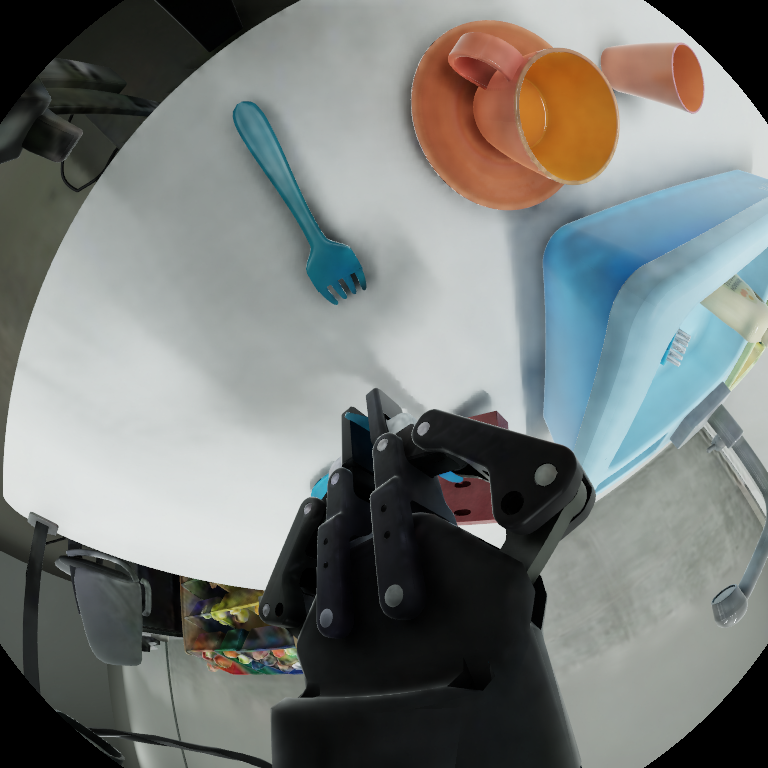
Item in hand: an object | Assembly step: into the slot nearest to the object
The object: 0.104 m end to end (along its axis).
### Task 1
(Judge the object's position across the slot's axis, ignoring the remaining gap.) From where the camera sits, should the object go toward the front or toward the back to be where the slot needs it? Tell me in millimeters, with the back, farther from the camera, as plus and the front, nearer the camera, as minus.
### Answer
+2 mm
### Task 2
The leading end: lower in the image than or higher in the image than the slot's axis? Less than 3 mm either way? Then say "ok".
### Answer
ok
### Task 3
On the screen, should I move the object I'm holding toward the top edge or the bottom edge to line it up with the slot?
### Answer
bottom
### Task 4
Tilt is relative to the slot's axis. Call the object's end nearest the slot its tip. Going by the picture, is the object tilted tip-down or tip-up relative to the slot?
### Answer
tip-down
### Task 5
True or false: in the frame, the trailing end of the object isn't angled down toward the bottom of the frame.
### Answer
True
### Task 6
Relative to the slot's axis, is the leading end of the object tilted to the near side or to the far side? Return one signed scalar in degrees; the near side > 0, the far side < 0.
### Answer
3.2
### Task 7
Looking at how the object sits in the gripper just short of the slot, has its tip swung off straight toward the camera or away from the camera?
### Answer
Its tip has swung 3.2° toward the camera.
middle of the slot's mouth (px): (462, 484)
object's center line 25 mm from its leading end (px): (441, 469)
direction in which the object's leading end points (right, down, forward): [0.63, 0.51, 0.59]
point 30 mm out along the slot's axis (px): (441, 475)
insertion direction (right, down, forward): [0.63, 0.43, 0.65]
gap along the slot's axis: 10 mm
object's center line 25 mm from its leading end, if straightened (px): (441, 473)
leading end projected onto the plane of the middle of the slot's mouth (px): (465, 483)
